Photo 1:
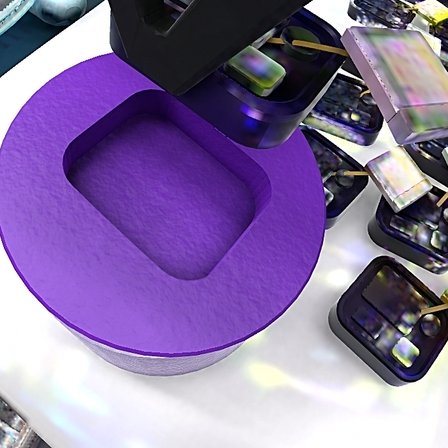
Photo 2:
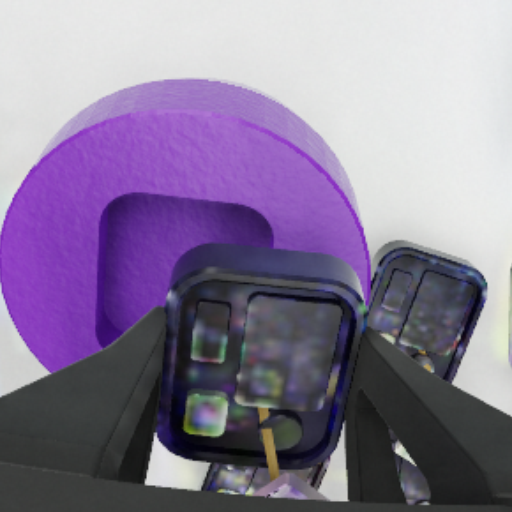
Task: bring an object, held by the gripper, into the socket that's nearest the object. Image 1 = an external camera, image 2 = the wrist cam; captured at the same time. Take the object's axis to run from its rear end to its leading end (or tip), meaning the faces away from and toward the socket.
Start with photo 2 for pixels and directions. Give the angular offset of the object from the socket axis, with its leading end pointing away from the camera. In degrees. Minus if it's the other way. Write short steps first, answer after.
Leading end at x=256, y=346
20 mm back along its center line: x=257, y=401
If it were straight, that would be at x=254, y=405
The difference has a component of 4.8 px closer to the camera
At about 3.84 px/mm, that's 4.8 / 3.84 = 1.2 mm
Its rear end leans asin(1.2 / 20) = 3° that way, so its leading end points farther from the camera
Answer: +3
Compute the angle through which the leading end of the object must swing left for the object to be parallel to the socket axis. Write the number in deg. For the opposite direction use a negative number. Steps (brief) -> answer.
Leading end at x=256, y=346
20 mm back along its center line: x=257, y=401
If it were straight, that would be at x=254, y=405
The difference has a component of 1.4 px right
At about 5.08 px/mm, that's 1.4 / 5.08 = 0.3 mm
Its rear end leans asin(0.3 / 20) = 1° that way, so its leading end points left
Answer: -1
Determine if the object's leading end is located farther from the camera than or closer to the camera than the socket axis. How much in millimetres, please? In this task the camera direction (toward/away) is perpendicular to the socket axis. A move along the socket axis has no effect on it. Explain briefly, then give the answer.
Photo 2: leading end at x=256, y=346, socket at x=180, y=289
Photo 1: leading end at x=223, y=57, socket at x=170, y=173
Let g be the gap along the axis, d the offset away from photo 2's camera, and s the offset to the right in photo 2
s ≈ 19.0 mm
In photo 2 it looks 9.3 mm out along the axis: 0.54 g + 0.84 d - 0.07 s = 9.3
In photo 1 it looks 30.9 mm out along the axis: 0.49 g - 0.32 d + 0.81 s = 30.9
Solving: g = 28.1 mm, d = -5.4 mm
Answer: Closer, 5.4 mm
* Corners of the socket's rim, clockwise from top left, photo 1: x=47, y=160, x=153, y=79, x=284, y=185, x=192, y=297
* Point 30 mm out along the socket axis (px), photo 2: x=167, y=362
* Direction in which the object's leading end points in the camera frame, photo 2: [0.08, -0.34, 0.94]
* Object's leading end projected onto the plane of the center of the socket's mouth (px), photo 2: x=258, y=279
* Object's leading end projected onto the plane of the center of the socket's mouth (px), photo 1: x=197, y=122
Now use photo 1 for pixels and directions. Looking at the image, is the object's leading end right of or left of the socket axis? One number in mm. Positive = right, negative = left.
+1.6
